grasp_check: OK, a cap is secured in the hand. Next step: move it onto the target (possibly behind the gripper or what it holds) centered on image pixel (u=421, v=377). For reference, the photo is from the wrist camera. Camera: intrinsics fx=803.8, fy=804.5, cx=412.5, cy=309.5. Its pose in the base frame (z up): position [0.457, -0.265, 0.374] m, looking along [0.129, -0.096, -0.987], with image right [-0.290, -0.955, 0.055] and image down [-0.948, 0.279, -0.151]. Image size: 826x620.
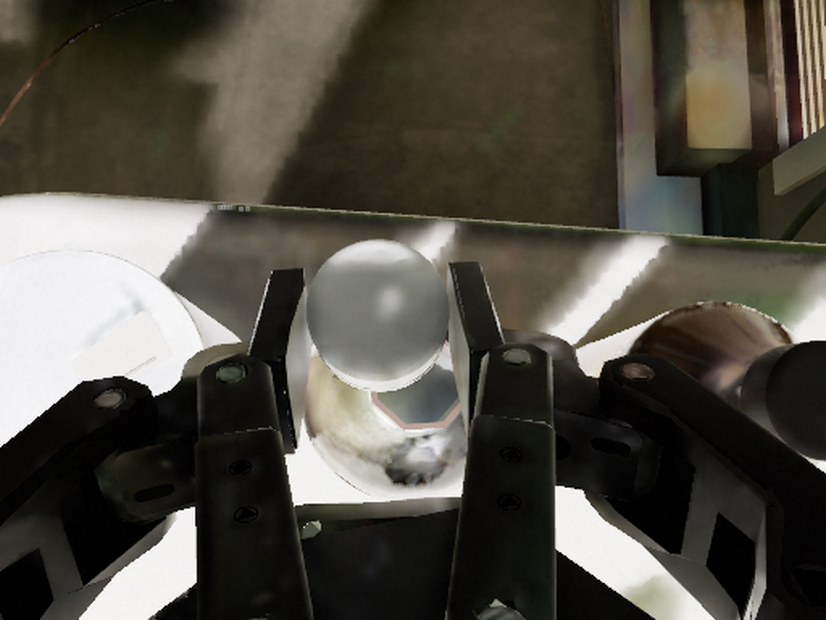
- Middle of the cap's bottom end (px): [379, 323]
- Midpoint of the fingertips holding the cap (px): [379, 301]
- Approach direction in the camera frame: [-0.05, 0.15, 0.99]
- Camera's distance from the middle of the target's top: 18.9 cm
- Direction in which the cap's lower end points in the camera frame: [-0.04, 0.16, 0.99]
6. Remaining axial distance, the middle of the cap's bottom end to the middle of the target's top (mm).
Unclear from nearly end-on: about 0 to 9 mm. A side view would help.
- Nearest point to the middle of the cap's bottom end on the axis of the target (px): [423, 375]
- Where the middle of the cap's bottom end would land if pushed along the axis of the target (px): [379, 327]
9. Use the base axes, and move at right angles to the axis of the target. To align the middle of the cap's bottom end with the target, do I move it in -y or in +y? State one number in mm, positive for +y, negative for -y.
-6.0
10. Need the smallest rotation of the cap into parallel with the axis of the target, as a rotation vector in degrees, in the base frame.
[1, -1, 0]
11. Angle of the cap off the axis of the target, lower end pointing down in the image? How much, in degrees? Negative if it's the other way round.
1
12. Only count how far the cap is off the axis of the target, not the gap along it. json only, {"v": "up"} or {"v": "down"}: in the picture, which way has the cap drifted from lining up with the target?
{"v": "up"}
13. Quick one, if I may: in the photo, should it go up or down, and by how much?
Down, 11.8 mm
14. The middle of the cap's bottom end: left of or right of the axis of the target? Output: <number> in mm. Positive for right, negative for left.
-9.9
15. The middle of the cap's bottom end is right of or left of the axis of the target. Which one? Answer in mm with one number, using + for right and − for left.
-9.9
